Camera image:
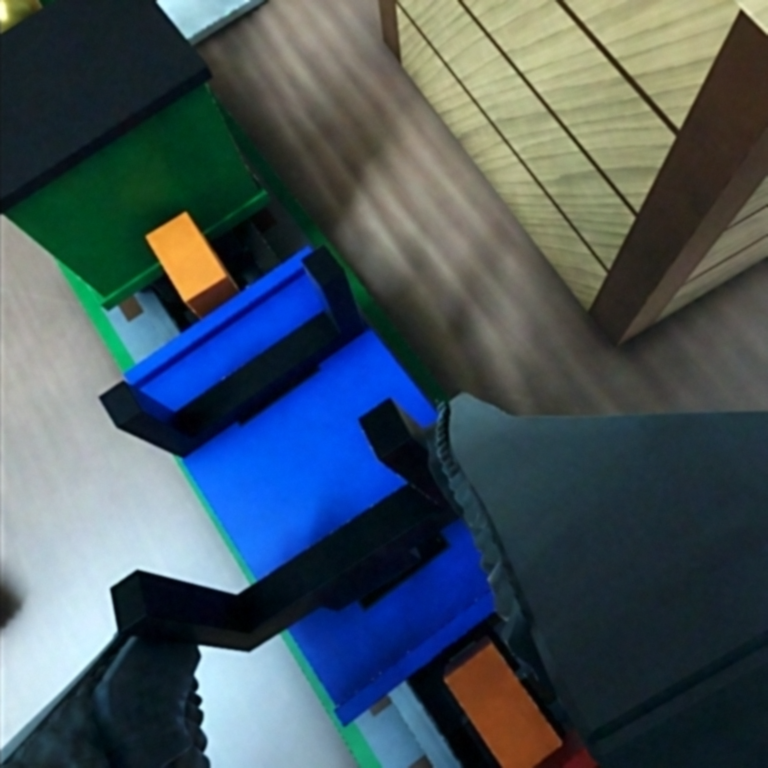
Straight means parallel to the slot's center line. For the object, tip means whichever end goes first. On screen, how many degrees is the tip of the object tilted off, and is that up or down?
9°, down
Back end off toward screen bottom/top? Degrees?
Toward screen top, 9°
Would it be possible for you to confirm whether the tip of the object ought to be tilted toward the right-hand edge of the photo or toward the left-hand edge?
It ought to be tilted toward the left-hand edge.
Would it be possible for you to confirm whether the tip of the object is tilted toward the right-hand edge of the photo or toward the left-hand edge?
It is tilted toward the right-hand edge.
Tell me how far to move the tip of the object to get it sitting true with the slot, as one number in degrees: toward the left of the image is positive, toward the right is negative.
20°
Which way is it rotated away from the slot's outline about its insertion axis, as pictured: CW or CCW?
CW
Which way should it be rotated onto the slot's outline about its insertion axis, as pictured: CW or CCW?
CCW
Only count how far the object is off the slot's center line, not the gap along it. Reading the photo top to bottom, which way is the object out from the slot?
Toward the bottom
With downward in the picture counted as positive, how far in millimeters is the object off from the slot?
+3.3 mm
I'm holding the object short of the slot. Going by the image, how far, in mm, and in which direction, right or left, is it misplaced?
1.8 mm, left
